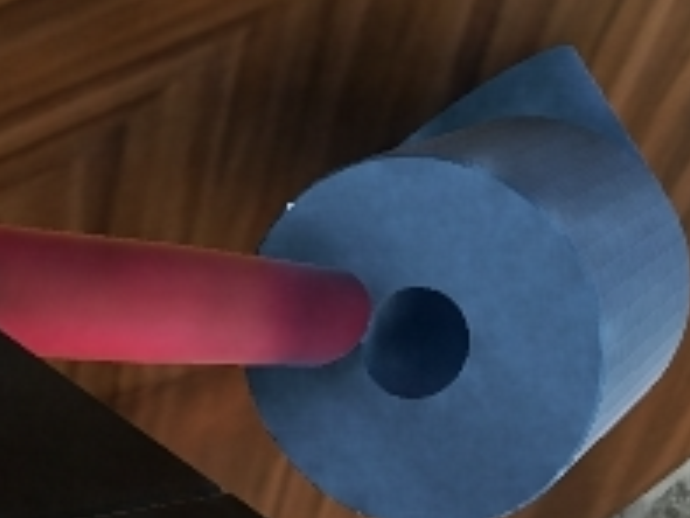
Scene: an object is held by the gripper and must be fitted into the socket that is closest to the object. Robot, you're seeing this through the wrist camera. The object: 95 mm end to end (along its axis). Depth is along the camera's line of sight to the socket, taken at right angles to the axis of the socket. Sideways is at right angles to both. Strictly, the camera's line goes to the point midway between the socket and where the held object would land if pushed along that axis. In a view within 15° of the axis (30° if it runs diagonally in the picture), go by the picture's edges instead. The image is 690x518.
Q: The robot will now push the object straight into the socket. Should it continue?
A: No. Swing the object's rear end 16° down in the image and 6° towards the camera, pivoting on its leading end. Move the object 5 mm down in the image and 4 mm towards the camera. Then push it straight in.
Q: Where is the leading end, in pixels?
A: (341, 314)
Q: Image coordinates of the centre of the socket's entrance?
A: (414, 343)
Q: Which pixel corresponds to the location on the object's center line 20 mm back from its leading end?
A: (218, 303)
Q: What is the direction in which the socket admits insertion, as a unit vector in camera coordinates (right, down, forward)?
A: [0.40, -0.04, 0.91]
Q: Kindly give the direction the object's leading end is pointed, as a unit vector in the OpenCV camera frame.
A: [0.60, 0.15, 0.79]
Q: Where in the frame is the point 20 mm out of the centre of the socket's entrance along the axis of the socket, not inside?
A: (345, 384)
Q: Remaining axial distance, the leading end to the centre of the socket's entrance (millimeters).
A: 2 mm
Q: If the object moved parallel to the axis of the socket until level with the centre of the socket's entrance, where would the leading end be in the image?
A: (347, 311)
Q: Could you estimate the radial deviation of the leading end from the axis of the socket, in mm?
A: 7
